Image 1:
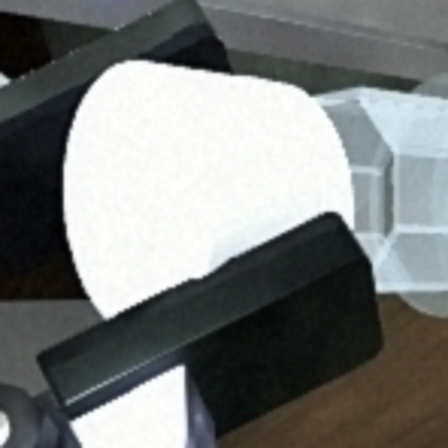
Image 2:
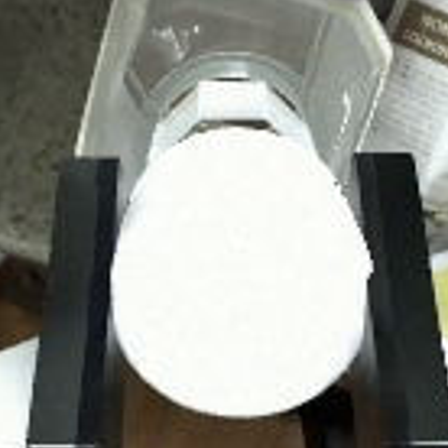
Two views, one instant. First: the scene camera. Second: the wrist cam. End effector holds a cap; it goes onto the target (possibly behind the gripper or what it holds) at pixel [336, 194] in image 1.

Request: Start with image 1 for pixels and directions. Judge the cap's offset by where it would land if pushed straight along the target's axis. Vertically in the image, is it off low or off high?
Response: Low
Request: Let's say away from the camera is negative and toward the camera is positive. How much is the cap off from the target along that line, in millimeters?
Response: -2.3 mm
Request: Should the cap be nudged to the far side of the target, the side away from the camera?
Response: No
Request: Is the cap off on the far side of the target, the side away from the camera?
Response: Yes
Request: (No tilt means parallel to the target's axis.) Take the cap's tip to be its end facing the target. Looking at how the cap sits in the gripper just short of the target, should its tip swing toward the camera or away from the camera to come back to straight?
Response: Its tip should swing 2° toward the camera.
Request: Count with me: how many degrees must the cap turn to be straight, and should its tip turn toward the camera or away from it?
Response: 2 degrees, toward the camera.
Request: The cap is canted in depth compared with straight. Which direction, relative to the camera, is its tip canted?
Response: Away from the camera
